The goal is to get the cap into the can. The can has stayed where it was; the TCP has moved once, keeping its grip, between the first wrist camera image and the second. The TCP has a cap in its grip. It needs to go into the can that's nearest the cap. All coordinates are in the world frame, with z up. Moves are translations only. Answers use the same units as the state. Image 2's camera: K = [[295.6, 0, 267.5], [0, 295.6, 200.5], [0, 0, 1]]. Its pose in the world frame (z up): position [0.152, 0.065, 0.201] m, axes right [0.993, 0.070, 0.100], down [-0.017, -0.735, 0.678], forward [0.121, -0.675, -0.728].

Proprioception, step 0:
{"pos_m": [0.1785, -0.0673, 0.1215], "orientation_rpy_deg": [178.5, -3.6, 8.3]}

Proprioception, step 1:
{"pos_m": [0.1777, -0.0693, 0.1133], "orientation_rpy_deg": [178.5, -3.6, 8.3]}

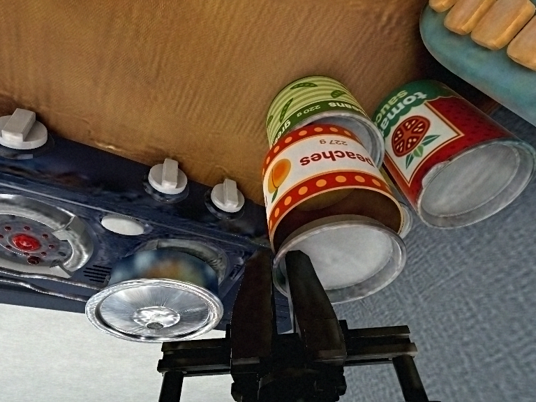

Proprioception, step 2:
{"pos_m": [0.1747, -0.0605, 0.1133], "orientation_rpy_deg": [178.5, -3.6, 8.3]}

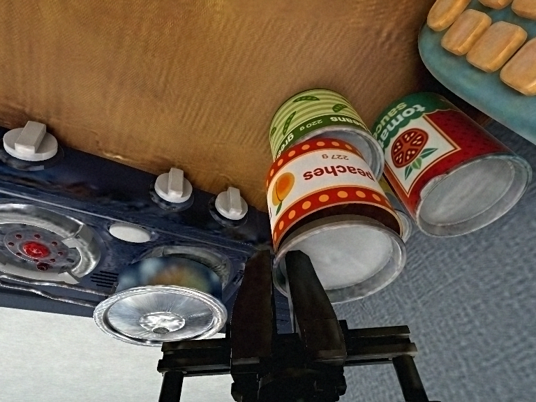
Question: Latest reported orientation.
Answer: [178.5, -3.6, 8.3]
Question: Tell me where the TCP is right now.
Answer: [0.1747, -0.0605, 0.1133]
